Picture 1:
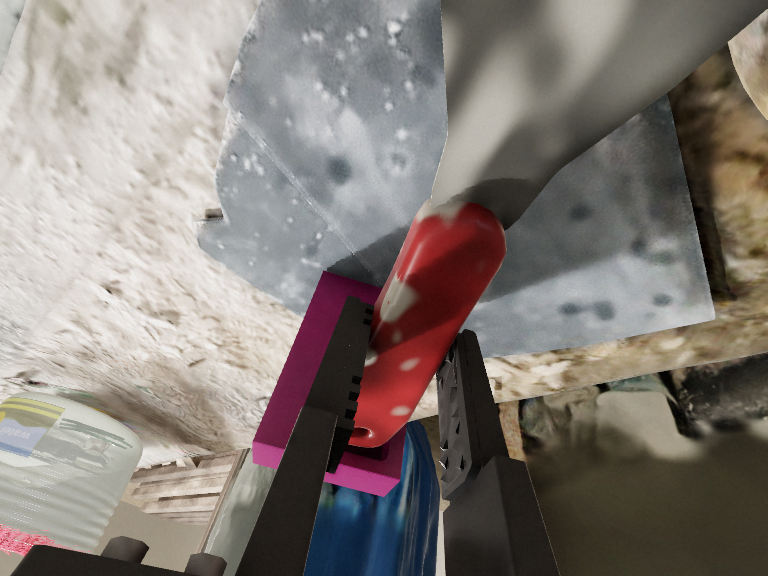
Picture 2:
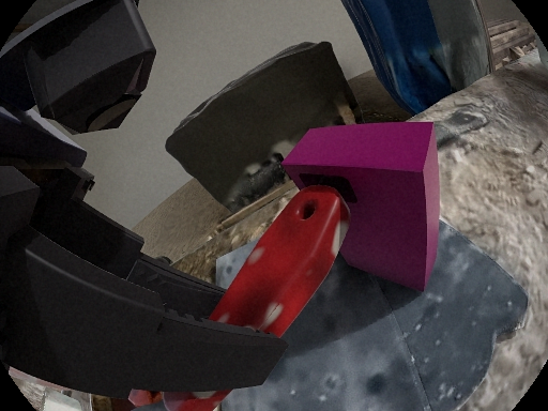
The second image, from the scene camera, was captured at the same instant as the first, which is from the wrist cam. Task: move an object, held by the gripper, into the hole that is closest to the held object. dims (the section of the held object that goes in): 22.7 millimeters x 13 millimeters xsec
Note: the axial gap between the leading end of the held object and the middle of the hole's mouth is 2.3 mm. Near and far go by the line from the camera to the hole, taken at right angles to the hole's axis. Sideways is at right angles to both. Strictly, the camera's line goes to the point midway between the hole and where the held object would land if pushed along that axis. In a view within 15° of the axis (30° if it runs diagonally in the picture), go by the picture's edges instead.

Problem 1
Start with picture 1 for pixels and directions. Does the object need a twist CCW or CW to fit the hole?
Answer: It needs a 3° twist CW.

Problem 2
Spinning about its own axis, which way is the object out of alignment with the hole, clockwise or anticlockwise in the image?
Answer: It's out anticlockwise.

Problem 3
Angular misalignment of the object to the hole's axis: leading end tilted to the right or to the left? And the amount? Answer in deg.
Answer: 0 degrees

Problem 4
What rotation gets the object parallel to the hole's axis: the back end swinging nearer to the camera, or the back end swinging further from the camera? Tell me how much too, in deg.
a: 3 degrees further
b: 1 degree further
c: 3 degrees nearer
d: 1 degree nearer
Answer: c

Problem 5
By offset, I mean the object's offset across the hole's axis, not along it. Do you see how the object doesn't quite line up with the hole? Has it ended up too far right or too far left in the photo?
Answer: It's ended up too far left.

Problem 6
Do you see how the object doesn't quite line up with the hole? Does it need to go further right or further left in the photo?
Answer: It needs to go further right.
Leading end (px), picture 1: (355,430)
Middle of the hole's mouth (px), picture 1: (360,436)
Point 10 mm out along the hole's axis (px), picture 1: (365,426)
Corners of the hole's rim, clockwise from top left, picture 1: (335,411), (392,426), (386,462), (325,446)
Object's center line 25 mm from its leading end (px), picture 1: (372,398)
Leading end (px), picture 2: (330,194)
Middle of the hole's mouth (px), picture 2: (326,187)
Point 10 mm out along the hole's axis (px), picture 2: (313,207)
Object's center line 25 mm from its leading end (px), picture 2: (294,252)
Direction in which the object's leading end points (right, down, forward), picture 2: [0.56, -0.78, 0.27]
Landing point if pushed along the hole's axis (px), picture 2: (333,189)
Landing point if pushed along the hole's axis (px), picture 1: (354,432)

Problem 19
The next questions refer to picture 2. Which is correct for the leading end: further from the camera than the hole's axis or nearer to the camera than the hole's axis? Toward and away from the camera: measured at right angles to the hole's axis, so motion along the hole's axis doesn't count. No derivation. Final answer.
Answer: Nearer

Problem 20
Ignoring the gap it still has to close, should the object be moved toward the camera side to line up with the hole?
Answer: No
